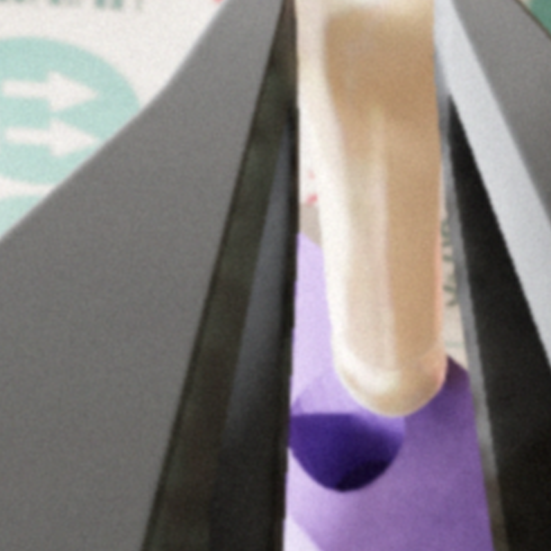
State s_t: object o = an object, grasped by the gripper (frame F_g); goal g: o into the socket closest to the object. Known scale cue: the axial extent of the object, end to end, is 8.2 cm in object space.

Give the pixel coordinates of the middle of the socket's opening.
(344,426)

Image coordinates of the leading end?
(389,361)

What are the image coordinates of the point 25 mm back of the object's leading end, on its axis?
(380,236)

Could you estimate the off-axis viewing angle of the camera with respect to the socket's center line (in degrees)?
32

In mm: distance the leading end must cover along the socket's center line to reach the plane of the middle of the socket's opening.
1.5 mm

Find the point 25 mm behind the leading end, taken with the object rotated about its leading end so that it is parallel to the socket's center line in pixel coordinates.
(351,238)

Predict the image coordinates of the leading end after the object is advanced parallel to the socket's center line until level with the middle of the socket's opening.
(391,368)

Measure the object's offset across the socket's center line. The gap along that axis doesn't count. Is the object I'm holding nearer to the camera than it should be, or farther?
It's farther than it should be.

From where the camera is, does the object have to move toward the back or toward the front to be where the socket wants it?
front

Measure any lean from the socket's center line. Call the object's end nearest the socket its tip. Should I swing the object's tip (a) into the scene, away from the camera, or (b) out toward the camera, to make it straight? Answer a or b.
b

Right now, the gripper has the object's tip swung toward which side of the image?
Left

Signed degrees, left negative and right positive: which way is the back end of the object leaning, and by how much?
+8°
